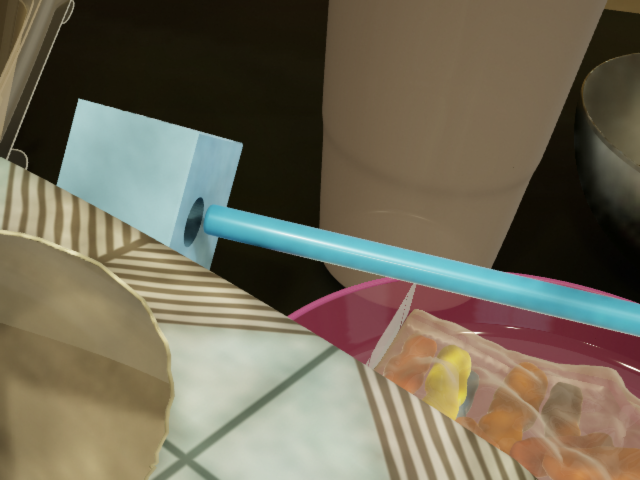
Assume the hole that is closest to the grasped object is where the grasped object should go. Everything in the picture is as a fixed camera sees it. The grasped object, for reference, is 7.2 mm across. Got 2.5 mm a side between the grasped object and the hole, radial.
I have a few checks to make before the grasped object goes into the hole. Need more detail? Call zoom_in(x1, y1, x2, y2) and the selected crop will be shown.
zoom_in(140, 120, 330, 310)
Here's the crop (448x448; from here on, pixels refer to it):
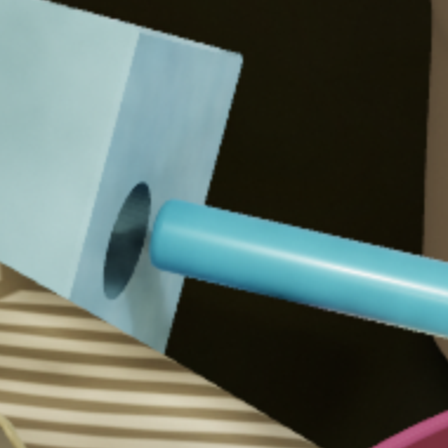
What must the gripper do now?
Swing the grasped object's back end 3° toward the bottom of the picture and 4° toward the viewer, pivoting on its leading end. Then push it straight in.
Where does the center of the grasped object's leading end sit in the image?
(156, 231)
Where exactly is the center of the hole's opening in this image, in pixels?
(127, 241)
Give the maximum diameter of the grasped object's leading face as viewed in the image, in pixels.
73
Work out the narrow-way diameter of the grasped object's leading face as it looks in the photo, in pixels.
14
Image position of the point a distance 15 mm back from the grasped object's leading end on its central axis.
(303, 266)
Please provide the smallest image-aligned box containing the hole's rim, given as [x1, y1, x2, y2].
[103, 182, 150, 300]
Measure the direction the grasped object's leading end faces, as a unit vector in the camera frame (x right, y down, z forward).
[-0.97, -0.23, 0.08]
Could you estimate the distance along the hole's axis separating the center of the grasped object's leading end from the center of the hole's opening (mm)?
2.9
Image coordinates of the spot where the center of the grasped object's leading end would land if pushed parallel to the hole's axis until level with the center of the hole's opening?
(128, 223)
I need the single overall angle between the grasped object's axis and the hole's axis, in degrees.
5
